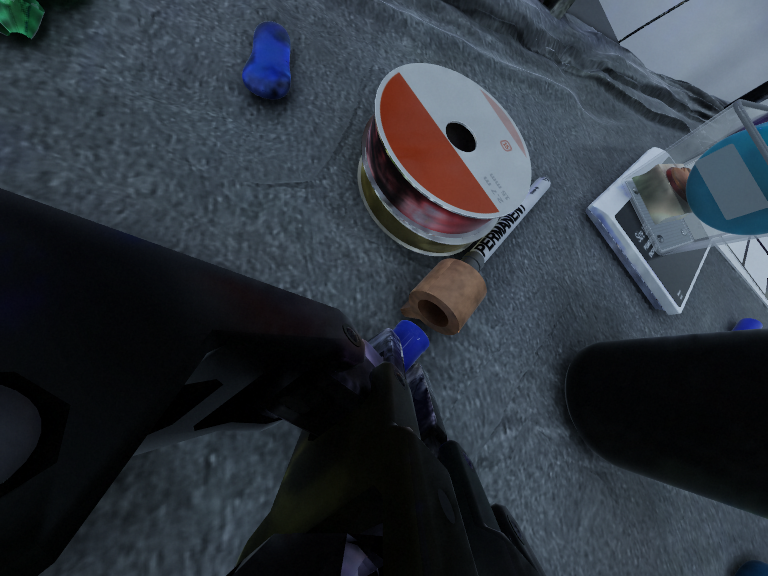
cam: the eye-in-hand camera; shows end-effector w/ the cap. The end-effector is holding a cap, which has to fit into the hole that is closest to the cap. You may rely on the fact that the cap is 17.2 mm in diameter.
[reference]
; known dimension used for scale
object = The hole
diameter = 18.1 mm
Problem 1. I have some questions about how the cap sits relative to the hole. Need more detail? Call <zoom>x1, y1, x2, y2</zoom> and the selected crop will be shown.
<zoom>370, 280, 470, 380</zoom>
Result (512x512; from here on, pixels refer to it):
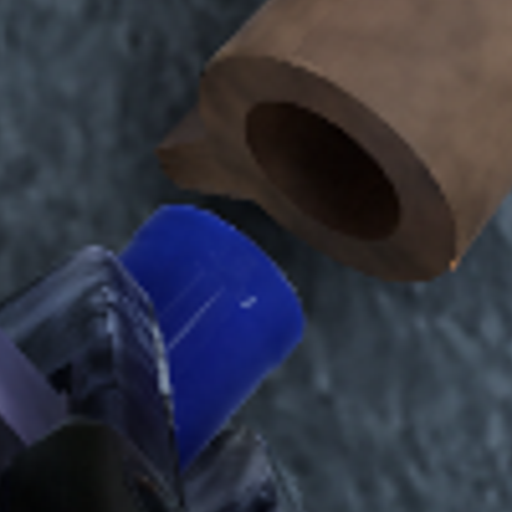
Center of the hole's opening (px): (319, 171)
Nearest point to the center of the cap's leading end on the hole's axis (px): (229, 277)
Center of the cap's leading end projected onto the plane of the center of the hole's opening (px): (322, 162)
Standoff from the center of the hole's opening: 15 mm
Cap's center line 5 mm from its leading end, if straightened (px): (197, 309)
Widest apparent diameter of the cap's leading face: 194 px
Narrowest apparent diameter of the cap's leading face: 74 px
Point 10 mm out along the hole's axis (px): (259, 243)
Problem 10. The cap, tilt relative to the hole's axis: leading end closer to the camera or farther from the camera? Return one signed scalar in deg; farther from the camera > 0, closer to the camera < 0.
0
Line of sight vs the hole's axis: 62 degrees
